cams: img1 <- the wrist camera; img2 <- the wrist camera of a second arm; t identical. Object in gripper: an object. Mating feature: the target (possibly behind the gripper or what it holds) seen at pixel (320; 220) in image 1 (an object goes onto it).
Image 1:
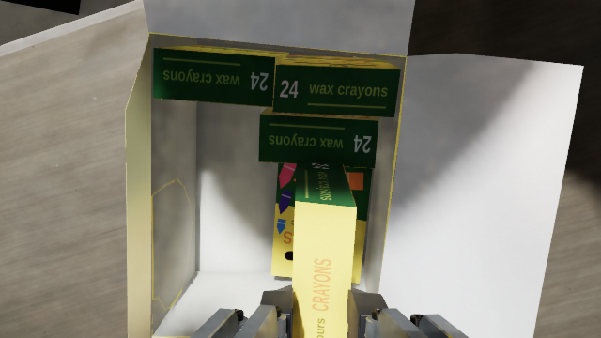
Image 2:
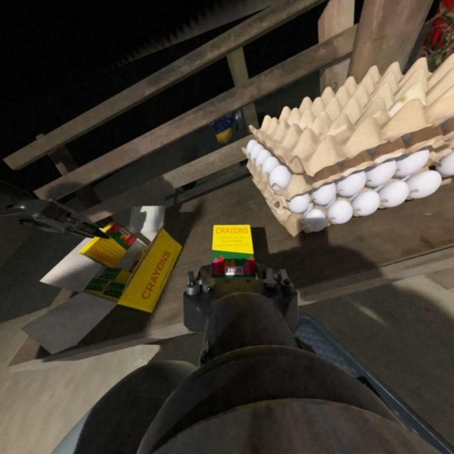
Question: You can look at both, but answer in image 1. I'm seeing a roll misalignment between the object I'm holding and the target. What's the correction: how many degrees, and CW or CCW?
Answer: 2° CW

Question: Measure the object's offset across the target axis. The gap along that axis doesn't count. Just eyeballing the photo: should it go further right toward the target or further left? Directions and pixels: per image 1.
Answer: It should go further right.

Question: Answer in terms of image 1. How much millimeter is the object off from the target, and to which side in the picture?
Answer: 3 mm to the left

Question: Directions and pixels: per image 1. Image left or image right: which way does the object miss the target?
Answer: Image left

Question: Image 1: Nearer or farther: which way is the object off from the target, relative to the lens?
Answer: Nearer

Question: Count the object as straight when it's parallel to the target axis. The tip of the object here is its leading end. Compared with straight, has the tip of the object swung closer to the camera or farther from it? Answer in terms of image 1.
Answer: closer
